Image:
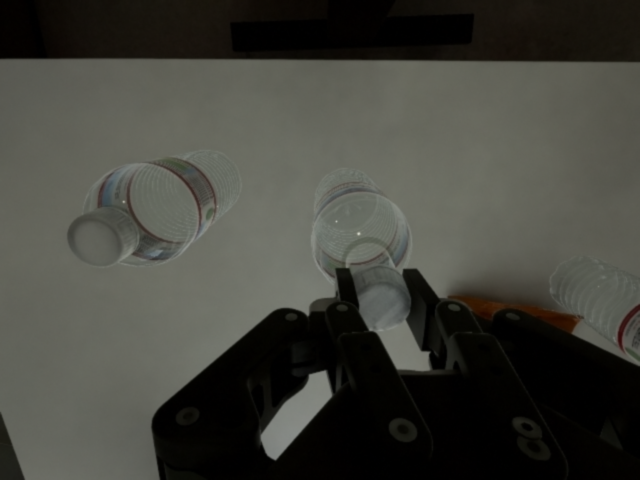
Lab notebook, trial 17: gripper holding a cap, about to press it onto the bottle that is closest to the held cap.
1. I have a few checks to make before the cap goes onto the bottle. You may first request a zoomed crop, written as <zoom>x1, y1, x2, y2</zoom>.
<zoom>310, 230, 430, 350</zoom>
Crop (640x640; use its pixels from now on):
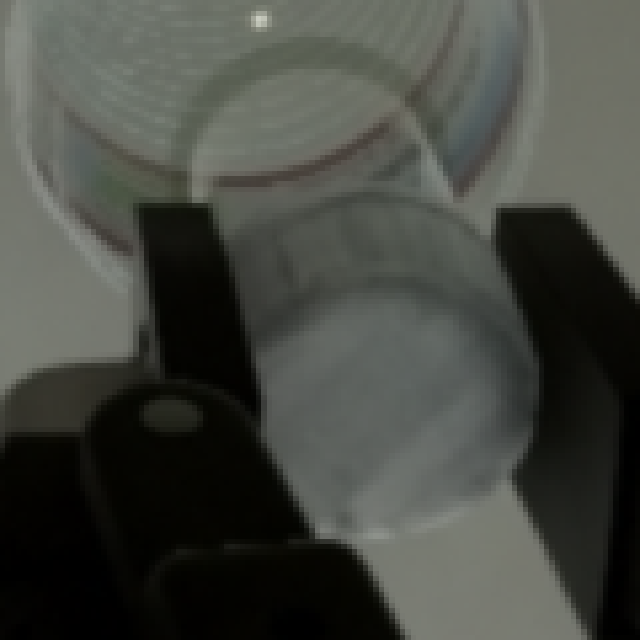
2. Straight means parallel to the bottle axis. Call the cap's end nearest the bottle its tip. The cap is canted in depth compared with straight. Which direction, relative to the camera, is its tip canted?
Toward the camera
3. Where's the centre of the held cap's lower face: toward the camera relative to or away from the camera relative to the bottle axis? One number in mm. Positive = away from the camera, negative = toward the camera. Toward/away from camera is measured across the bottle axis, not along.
3.2
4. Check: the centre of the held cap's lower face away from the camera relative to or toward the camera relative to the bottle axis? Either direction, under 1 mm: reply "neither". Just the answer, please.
Away
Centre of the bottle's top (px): (310, 179)
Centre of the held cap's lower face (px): (351, 316)
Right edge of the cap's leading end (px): (504, 270)
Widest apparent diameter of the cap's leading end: 315 px
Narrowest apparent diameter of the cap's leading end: 258 px
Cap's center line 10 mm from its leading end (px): (369, 383)
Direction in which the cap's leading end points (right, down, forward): [-0.02, -0.45, 0.90]
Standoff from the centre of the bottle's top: 24.8 mm
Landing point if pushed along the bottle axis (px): (314, 208)
